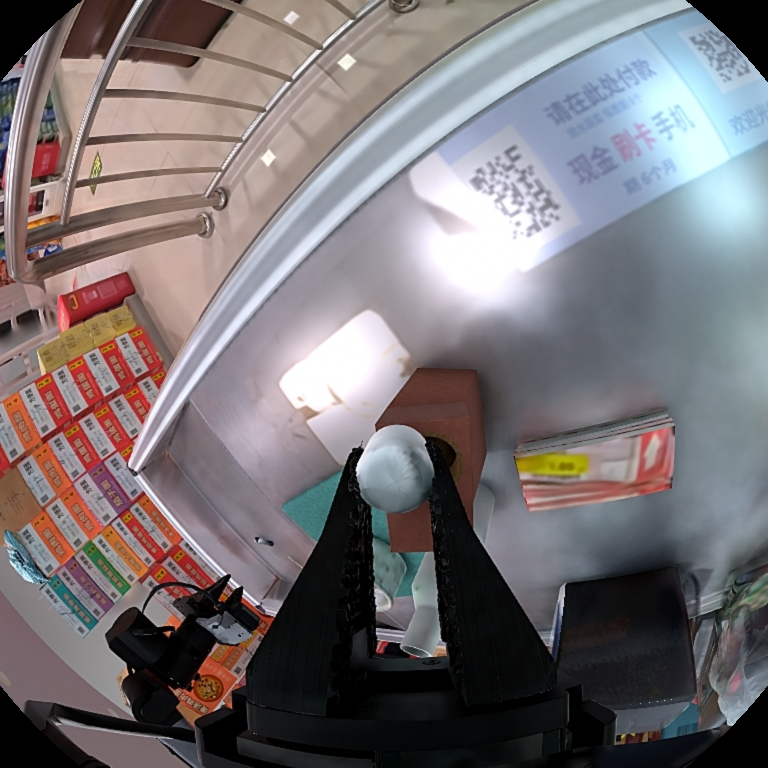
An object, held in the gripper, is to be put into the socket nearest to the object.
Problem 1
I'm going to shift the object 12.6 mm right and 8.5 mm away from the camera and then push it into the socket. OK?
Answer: Not yet. Swing the object's tail end 4 deg left and 6 deg away from the camera, pivoting on its leading end. Then make that move, and push it straight in.
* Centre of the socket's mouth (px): (428, 465)
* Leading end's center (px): (397, 456)
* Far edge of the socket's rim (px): (422, 491)
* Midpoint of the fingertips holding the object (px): (395, 452)
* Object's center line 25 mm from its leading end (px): (394, 478)
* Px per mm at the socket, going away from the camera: 2.2
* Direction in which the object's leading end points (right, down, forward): [0.07, -0.06, 1.00]
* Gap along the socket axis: 18.3 mm
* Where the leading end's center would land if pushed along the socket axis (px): (402, 440)
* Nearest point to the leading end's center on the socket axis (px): (426, 483)
